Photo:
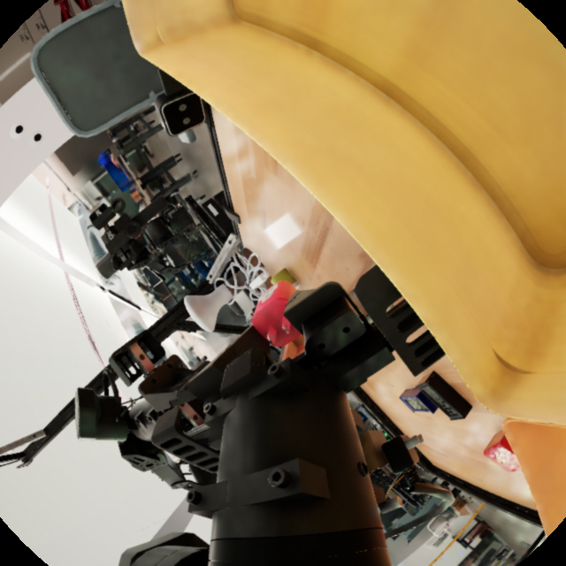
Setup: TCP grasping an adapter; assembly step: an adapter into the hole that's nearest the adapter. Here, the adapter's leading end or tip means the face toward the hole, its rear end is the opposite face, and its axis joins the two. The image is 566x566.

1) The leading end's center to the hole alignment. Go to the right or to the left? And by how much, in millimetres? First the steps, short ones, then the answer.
Leading end at (295, 327), hole at (304, 337)
Gap along the axis ≈ 10.6 mm
Pushed straight in, it lands at (302, 336)
Its miss has a component of 0.9 px to the left
Scale that way ≈ 1.27 px/mm
Offset = 0.9 / 1.27 = 0.7 mm
So: right, 0.7 mm
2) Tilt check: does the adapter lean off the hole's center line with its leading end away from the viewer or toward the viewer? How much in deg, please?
away, 6°
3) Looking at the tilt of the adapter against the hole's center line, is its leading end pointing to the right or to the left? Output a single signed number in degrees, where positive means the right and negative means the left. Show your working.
Leading end at (295, 327)
30 mm back along its center line: (269, 299)
If it were straight, that would be at (271, 297)
The difference has a component of 3.0 px to the left
At about 1.31 px/mm, that's 3.0 / 1.31 = 2.3 mm
Its rear end leans asin(2.3 / 30) = 4° that way, so its leading end points to the right
So: 4
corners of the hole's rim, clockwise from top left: (289, 338), (321, 317), (323, 337), (285, 360)
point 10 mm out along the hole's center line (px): (297, 328)
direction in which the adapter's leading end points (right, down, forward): [0.65, 0.73, 0.22]
